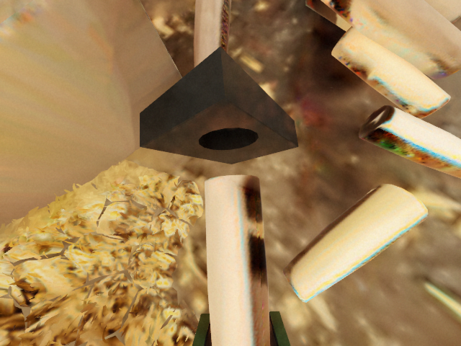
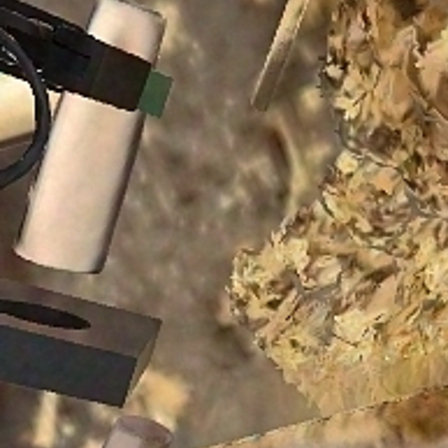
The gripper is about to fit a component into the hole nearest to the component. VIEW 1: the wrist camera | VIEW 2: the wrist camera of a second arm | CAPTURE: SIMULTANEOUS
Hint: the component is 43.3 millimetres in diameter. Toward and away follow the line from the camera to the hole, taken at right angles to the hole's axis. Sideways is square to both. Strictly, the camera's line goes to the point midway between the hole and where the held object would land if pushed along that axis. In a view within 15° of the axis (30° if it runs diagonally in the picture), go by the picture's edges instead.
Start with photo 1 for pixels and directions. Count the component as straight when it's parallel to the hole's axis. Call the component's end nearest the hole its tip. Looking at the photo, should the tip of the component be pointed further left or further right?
It should be pointed further left.
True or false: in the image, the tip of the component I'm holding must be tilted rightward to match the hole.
False
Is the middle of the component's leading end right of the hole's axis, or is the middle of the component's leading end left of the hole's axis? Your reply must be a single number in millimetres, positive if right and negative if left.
-0.3
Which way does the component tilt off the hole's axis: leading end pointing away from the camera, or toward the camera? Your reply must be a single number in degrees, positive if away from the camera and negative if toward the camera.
2
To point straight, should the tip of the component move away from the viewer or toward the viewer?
toward
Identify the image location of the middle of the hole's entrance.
(228, 140)
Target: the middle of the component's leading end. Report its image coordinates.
(232, 179)
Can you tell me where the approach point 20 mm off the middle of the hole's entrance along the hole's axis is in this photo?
(230, 164)
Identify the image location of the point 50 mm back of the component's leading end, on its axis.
(236, 246)
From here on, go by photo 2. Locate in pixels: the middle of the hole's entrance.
(41, 314)
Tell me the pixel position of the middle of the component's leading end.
(58, 261)
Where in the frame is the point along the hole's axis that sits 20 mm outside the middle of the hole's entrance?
(51, 281)
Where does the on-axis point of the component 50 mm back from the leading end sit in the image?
(83, 177)
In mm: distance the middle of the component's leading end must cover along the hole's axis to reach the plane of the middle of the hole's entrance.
32.5 mm
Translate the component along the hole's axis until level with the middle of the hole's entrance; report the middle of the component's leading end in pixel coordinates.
(43, 314)
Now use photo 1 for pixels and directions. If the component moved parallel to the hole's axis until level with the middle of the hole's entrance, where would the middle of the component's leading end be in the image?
(228, 141)
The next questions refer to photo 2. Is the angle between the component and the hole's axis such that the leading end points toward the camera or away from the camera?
Away
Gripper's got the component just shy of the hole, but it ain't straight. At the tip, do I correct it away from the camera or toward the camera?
Toward
